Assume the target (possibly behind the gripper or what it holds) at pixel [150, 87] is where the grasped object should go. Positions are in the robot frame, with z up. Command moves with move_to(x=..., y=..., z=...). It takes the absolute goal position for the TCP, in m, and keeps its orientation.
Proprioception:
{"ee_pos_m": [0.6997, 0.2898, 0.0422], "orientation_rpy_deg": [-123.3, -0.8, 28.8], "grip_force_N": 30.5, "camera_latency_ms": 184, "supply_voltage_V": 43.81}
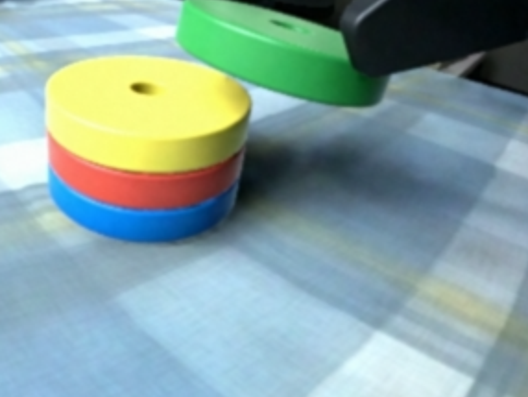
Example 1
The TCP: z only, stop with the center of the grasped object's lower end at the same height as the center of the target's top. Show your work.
Now at [0.6997, 0.2898, 0.0422]
Move by [0.0000, 0.0000, -0.0088]
x: 0.6997 + 0.0000 = 0.6997
y: 0.2898 + 0.0000 = 0.2898
z: 0.0422 - 0.0088 = 0.0334
Answer: move_to(x=0.6997, y=0.2898, z=0.0334)
